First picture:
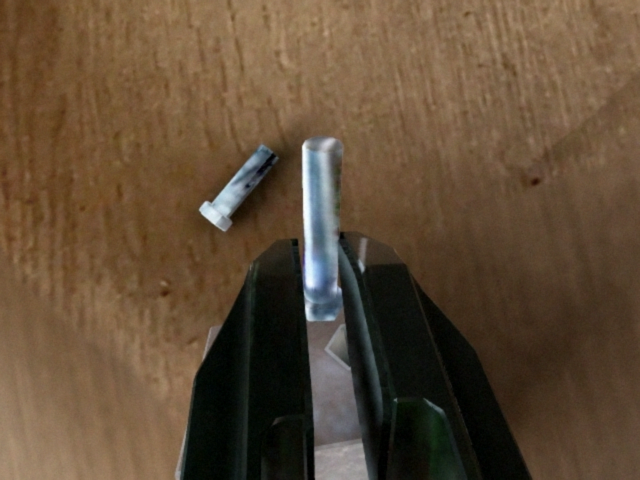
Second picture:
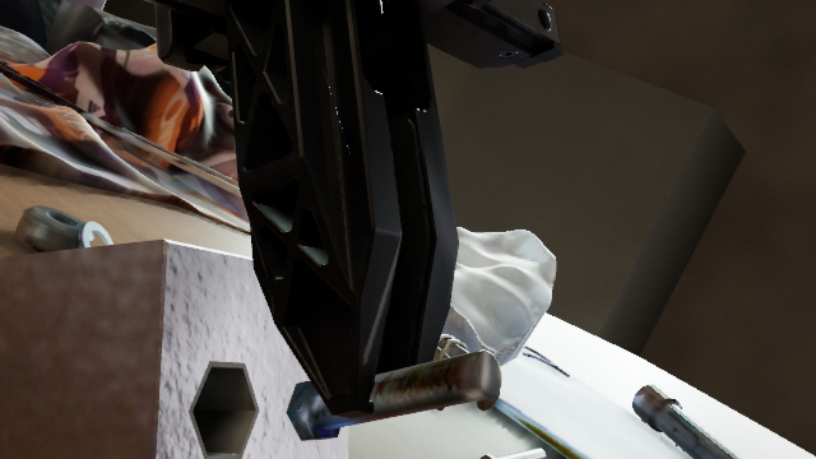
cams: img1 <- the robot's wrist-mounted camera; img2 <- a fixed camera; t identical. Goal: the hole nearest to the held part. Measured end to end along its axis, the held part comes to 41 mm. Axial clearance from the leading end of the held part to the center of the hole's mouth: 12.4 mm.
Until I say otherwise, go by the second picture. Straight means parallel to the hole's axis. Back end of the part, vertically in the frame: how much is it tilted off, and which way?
8.9°, up
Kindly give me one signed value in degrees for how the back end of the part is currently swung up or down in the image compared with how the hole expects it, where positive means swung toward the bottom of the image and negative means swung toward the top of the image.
-8.9°
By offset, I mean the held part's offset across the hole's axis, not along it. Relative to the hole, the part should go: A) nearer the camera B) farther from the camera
A
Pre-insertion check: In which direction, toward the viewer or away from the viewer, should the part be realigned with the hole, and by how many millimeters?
Toward the viewer, 8 mm
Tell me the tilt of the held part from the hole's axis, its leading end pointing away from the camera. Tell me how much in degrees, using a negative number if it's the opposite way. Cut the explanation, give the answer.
11.2
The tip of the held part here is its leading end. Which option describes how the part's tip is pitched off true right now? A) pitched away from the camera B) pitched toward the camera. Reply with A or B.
A
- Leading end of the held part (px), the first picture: [319, 306]
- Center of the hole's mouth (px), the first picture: [363, 342]
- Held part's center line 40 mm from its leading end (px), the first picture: [323, 147]
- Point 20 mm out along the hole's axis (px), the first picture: [350, 272]
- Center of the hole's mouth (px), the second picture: [225, 410]
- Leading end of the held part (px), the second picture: [308, 412]
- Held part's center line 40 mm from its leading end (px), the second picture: [484, 373]
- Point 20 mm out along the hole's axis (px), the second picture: [316, 412]
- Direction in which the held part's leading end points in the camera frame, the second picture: [-0.75, 0.27, 0.61]
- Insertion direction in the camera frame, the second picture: [-0.87, 0.09, 0.49]
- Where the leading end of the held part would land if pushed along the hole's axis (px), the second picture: [255, 411]
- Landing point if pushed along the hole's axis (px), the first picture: [329, 348]
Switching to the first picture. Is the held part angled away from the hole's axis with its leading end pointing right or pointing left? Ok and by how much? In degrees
Left, 10.7 degrees
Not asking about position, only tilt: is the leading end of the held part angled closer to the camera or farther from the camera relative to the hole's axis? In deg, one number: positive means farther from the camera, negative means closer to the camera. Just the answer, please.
9.5
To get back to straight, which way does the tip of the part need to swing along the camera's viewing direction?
Toward the camera
